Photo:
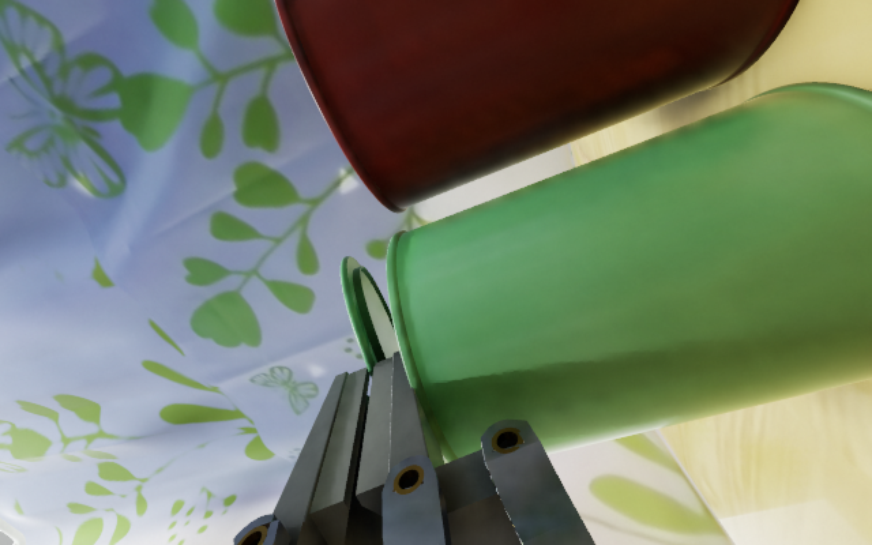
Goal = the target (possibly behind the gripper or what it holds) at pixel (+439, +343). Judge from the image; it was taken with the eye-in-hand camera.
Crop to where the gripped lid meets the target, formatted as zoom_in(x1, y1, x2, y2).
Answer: zoom_in(130, 75, 600, 545)
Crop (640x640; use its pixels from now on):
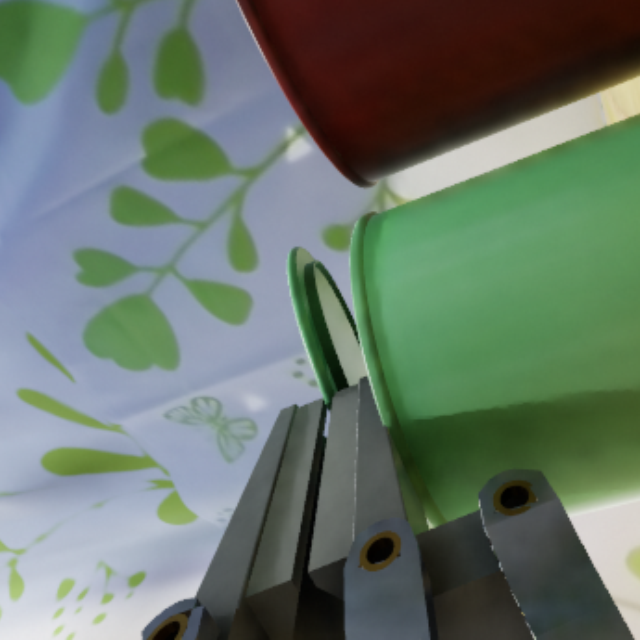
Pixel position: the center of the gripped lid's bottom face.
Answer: [357, 357]
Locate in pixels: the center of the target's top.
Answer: [422, 365]
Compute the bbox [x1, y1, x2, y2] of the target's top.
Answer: [349, 214, 476, 549]
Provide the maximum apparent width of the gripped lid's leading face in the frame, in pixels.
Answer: 216
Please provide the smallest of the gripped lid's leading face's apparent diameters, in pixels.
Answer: 29
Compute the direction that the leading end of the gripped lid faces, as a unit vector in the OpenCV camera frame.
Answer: [0.92, -0.38, 0.06]
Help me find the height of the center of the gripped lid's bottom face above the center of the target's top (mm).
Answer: 24.4
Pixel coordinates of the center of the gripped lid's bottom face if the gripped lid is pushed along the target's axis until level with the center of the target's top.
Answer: [420, 336]
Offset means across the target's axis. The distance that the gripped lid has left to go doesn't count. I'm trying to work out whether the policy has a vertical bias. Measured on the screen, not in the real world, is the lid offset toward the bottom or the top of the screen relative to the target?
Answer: Top
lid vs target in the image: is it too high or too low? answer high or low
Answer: high
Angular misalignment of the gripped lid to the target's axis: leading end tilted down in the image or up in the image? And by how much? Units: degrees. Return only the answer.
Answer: 4.9° up
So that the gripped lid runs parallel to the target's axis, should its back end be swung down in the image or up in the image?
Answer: up
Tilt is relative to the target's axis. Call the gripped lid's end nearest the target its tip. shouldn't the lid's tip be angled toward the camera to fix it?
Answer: yes
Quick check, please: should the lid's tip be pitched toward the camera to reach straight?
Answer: Yes
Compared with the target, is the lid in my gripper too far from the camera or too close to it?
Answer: It's too far from the camera.
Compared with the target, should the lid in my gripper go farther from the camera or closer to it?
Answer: It should go closer to the camera.
